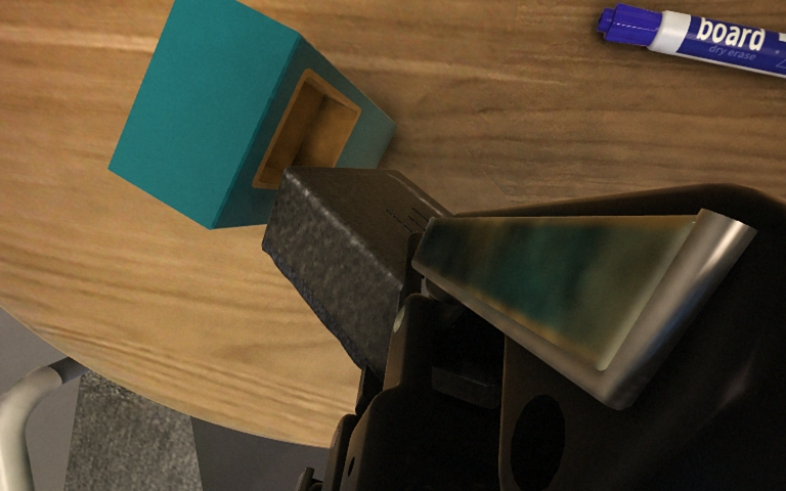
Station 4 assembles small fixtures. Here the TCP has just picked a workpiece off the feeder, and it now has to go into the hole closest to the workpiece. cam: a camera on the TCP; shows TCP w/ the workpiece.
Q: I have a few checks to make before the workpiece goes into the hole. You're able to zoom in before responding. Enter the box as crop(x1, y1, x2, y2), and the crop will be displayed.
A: crop(140, 0, 490, 350)
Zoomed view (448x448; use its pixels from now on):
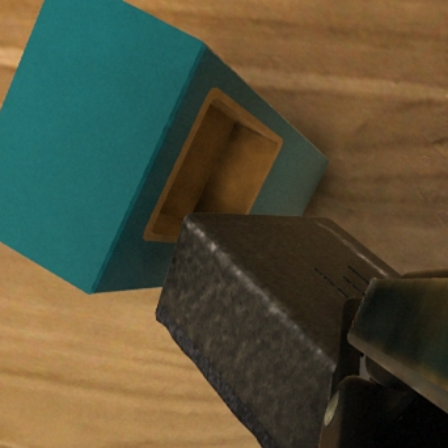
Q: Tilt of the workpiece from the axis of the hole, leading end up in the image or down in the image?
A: Up
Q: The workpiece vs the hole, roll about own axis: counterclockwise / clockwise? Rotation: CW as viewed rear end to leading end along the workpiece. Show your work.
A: Across its leading end, its midline runs from x=228, y=304 to x=263, y=212
Matched to the hole, that would run from x=216, y=303 to x=275, y=215
So it's rolled about 18° counterclockwise
=> Counterclockwise
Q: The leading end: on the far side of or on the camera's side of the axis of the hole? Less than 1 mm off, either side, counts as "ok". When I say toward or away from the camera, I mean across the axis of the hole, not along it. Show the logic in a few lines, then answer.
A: Leading end at x=244, y=260, hole at x=223, y=182
Gap along the axis ≈ 16.3 mm
Pushed straight in, it lands at x=194, y=232
Its miss has a component of 2.6 px towards the camera
Scale that way ≈ 1.4 px/mm
Offset = 2.6 / 1.4 = 1.9 mm
=> Camera's side
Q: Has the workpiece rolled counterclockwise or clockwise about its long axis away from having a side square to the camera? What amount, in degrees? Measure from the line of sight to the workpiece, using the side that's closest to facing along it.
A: Counterclockwise, 34°
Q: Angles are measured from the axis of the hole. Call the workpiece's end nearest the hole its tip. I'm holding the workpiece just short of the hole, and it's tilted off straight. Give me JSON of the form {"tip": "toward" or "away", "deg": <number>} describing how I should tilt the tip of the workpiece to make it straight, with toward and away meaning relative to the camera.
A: {"tip": "toward", "deg": 25}
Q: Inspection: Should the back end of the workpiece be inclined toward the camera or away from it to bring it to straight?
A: The back end should be inclined 25° away from the camera.
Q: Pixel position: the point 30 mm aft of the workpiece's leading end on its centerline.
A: x=313, y=326
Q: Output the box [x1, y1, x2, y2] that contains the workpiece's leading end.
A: [150, 208, 326, 312]
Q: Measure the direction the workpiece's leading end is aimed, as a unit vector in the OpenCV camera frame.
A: [-0.63, -0.59, 0.51]
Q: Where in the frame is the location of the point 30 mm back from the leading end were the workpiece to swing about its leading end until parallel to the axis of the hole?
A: x=340, y=314
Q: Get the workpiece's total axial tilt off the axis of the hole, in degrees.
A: 26°
